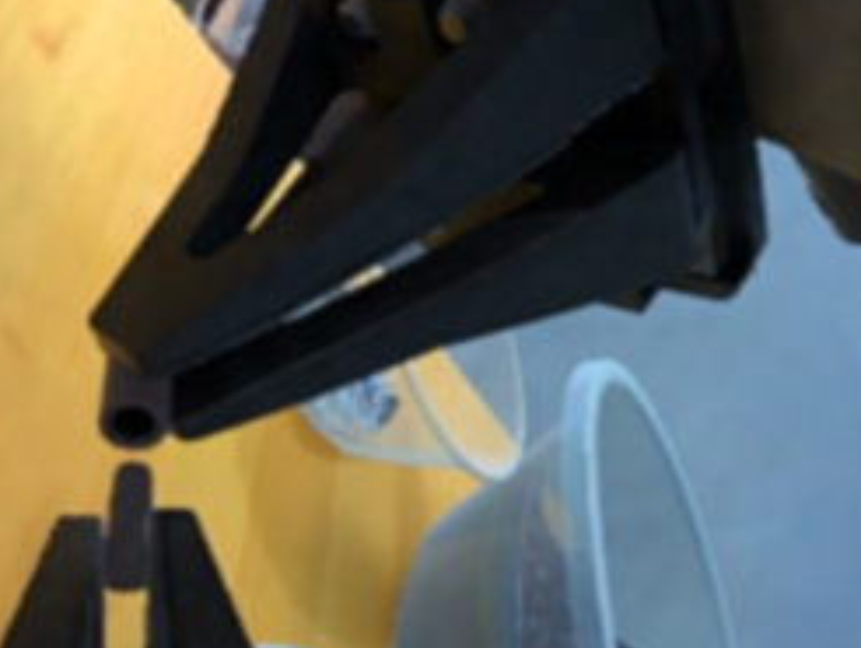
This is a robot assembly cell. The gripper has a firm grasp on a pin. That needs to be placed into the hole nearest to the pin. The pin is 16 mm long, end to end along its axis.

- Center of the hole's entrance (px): [132, 426]
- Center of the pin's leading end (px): [133, 473]
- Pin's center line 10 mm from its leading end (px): [127, 535]
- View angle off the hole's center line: 42.0 deg
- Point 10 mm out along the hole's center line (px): [127, 484]
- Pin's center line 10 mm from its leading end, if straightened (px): [128, 534]
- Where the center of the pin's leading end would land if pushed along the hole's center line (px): [135, 452]
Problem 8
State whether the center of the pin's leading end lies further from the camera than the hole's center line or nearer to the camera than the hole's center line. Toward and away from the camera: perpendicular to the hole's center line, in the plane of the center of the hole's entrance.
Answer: Further
